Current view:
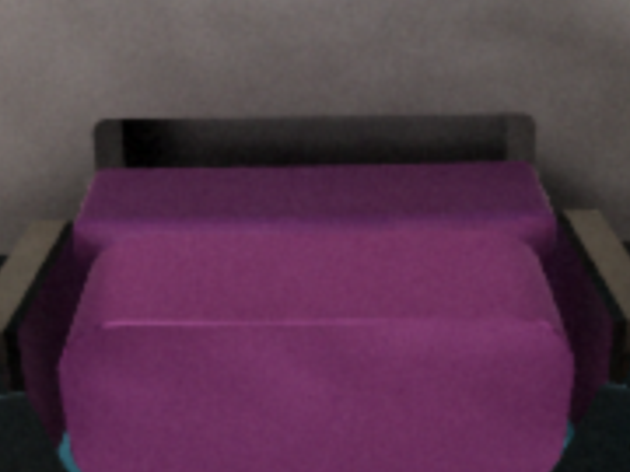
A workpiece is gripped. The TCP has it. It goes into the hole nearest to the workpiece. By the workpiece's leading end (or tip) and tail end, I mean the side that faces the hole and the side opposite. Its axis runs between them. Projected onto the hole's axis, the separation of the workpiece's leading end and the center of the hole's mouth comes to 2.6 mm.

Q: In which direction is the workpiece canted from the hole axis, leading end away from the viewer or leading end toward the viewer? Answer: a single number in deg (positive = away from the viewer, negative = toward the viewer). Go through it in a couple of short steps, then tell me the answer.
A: If it were straight, the workpiece would be seen about 28° from end-on
It's seen about 31° from end-on
Its tail end leans 31 - 28 = 3° away from the viewer, so its leading end points toward the viewer
=> -3
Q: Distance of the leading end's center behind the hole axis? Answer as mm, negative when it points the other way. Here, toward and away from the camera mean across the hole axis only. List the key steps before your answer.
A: Leading end at (315, 261), hole at (315, 218)
Gap along the axis ≈ 2.6 mm
Pushed straight in, it lands at (315, 253)
Its miss has a component of 34.5 px away from the viewer
Scale that way ≈ 5.86 px/mm
Offset = 34.5 / 5.86 = 5.9 mm
=> 5.9
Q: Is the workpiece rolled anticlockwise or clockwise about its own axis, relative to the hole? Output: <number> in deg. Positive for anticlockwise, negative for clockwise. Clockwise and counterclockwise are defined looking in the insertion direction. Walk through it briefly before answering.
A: Across its leading end, its midline runs from (102, 262) to (528, 255)
Matched to the hole, that would run from (102, 261) to (528, 255)
So it's rolled about 0°
=> 0
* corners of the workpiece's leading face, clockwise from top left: (91, 167), (536, 159), (520, 341), (112, 348)
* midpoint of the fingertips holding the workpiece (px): (316, 283)
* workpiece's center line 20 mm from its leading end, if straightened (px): (315, 329)
